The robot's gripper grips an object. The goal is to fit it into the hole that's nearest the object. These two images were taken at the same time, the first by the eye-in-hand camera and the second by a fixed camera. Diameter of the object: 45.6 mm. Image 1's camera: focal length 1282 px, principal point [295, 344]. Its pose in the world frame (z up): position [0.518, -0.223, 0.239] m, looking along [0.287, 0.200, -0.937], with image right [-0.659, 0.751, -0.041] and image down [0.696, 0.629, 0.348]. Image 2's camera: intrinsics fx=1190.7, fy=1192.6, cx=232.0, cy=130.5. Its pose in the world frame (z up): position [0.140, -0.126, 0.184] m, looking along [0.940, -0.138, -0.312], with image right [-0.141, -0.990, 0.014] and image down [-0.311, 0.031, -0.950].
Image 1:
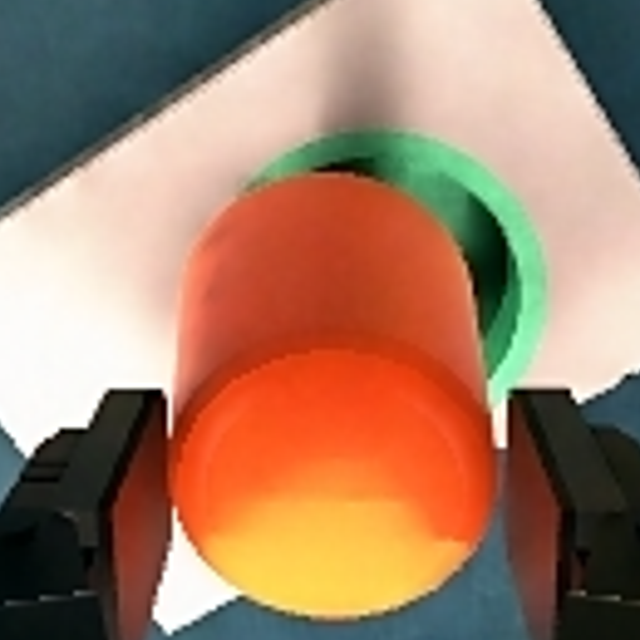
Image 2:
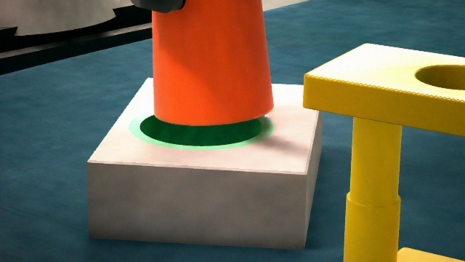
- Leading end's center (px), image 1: [325, 311]
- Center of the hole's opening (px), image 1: [373, 300]
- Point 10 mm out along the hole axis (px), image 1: [374, 321]
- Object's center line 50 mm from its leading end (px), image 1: [322, 480]
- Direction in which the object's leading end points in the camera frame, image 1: [0.03, -0.43, 0.90]
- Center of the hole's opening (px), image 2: [201, 126]
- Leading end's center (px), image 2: [214, 110]
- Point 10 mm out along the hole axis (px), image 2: [201, 100]
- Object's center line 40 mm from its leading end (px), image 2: [207, 5]
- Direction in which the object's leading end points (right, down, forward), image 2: [0.06, 0.96, 0.26]
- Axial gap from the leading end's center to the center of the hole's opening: 4.6 mm
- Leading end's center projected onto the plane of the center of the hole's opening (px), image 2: [213, 121]
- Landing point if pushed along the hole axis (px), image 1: [326, 302]
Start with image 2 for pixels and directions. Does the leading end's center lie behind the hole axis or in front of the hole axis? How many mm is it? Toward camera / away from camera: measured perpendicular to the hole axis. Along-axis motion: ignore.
Behind, 5.9 mm
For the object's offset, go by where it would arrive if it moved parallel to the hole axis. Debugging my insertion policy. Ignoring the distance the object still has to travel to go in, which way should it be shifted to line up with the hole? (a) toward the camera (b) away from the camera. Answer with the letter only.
a
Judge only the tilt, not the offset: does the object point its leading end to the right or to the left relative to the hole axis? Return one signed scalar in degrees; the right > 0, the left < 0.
4
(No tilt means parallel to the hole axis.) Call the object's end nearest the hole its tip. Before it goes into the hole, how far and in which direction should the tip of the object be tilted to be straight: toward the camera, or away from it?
3° away from the camera
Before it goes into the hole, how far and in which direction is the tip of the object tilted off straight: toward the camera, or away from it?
3° toward the camera
